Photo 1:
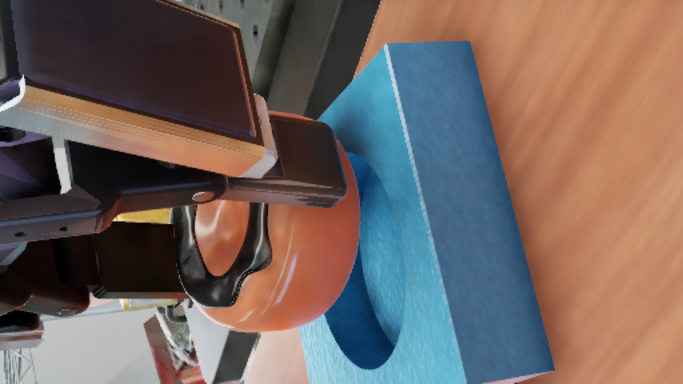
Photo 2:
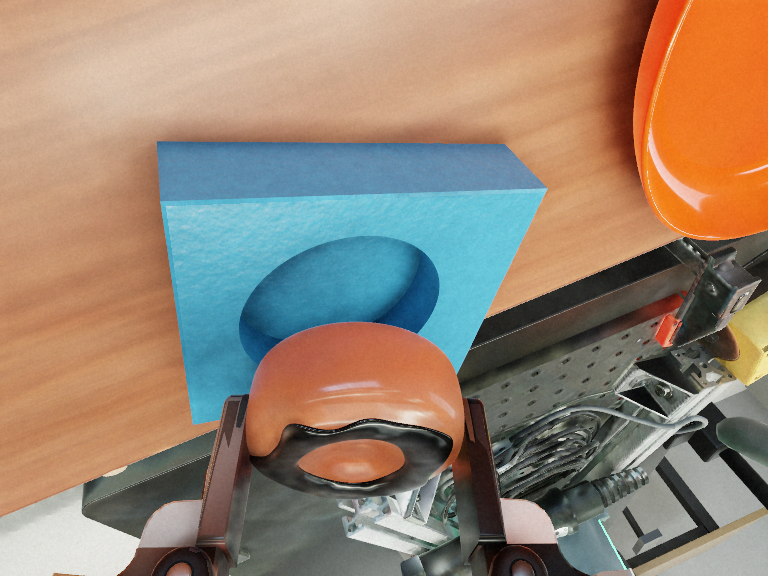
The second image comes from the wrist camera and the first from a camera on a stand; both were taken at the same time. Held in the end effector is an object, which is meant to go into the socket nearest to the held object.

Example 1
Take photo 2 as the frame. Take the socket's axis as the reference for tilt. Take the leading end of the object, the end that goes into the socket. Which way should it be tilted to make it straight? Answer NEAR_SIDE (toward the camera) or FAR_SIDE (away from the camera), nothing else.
NEAR_SIDE
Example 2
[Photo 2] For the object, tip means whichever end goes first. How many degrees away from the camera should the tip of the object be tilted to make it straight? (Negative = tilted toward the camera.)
-4.3°
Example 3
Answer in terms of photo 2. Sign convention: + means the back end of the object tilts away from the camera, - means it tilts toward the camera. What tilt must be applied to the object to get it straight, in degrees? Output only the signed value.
+4.3
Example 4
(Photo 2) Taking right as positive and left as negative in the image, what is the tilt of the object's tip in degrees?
17.0°
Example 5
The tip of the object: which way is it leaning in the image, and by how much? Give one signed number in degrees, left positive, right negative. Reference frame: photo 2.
-17.0°
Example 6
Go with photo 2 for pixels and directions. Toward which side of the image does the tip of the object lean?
Right
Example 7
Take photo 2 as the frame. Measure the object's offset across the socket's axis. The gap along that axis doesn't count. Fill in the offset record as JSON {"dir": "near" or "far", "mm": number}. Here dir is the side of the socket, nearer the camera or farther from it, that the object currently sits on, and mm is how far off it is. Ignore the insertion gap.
{"dir": "far", "mm": 13}
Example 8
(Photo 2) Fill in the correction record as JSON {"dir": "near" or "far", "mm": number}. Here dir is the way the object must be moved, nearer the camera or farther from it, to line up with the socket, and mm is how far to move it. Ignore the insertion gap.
{"dir": "near", "mm": 13}
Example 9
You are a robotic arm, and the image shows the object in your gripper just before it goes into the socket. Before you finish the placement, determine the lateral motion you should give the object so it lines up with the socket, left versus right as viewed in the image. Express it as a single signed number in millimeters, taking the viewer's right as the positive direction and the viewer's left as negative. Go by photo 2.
+3 mm
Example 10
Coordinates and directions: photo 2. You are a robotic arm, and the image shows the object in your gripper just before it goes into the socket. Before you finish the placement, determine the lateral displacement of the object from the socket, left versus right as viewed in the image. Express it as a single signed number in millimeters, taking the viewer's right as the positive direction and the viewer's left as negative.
-3 mm
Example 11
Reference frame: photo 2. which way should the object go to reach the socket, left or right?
right
